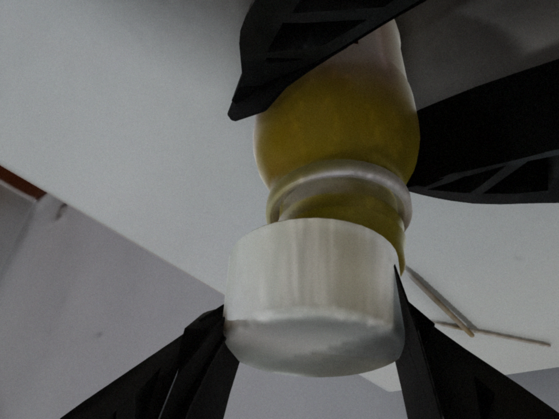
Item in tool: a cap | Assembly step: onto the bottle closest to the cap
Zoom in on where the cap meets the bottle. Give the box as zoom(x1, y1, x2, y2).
zoom(140, 70, 440, 370)
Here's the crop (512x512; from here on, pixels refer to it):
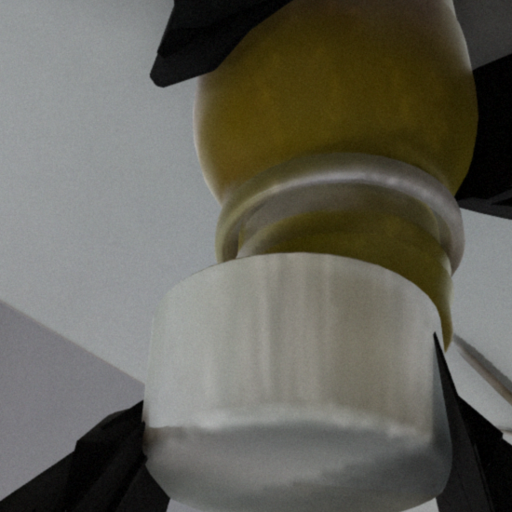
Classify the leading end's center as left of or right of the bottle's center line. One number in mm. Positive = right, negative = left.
-6
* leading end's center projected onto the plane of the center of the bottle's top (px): (294,317)
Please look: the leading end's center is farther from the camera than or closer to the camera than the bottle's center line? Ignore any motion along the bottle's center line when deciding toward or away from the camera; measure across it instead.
closer
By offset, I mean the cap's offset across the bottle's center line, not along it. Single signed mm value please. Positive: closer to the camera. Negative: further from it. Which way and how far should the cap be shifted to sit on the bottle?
-8
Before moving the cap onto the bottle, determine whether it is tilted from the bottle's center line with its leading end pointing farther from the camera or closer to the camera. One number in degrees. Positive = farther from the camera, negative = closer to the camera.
-1
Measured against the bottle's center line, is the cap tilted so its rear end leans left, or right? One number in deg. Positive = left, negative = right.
0
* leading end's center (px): (294,332)
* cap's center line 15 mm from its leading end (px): (295,466)
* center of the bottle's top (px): (347,350)
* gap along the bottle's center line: 2 mm
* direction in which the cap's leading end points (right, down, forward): [0.04, -0.80, 0.59]
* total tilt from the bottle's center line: 1 degree
